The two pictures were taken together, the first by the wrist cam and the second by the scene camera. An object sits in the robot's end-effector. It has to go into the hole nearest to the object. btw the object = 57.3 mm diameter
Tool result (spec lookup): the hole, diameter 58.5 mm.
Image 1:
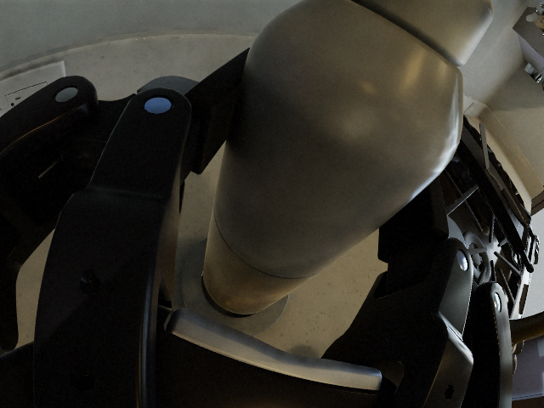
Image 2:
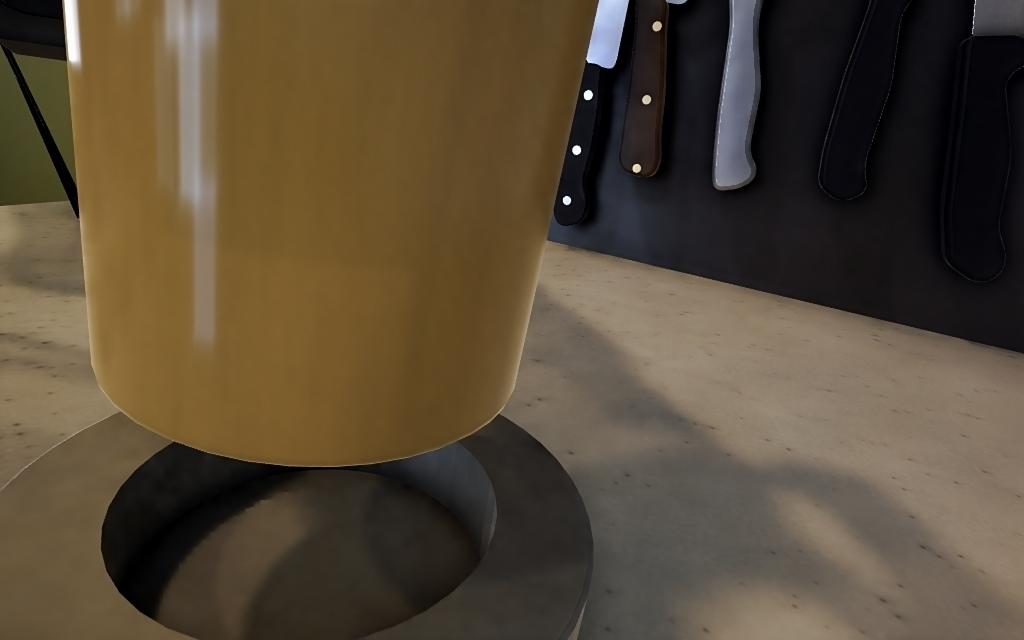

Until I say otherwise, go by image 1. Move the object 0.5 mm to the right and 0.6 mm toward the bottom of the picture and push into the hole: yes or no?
No. That move goes the wrong way. Swing the object's rear end 3° toward the bottom of the picture, pivoting on its lower end. Shift the object 0.5 mm to the right and 0.6 mm toward the top of the picture. Then slide it straight in.
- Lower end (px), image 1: (242, 275)
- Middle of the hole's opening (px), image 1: (237, 282)
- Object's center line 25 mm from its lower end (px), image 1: (250, 263)
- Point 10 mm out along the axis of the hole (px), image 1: (239, 279)
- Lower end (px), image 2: (326, 353)
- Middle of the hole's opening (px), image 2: (318, 492)
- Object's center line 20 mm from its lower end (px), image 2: (337, 224)
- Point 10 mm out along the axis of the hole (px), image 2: (321, 439)
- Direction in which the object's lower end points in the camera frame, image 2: [-0.19, 0.91, 0.37]
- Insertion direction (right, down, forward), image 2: [-0.15, 0.93, 0.34]
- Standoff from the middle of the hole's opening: 24.6 mm
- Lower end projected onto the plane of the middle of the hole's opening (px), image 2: (320, 489)
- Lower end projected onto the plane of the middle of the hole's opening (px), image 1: (236, 282)
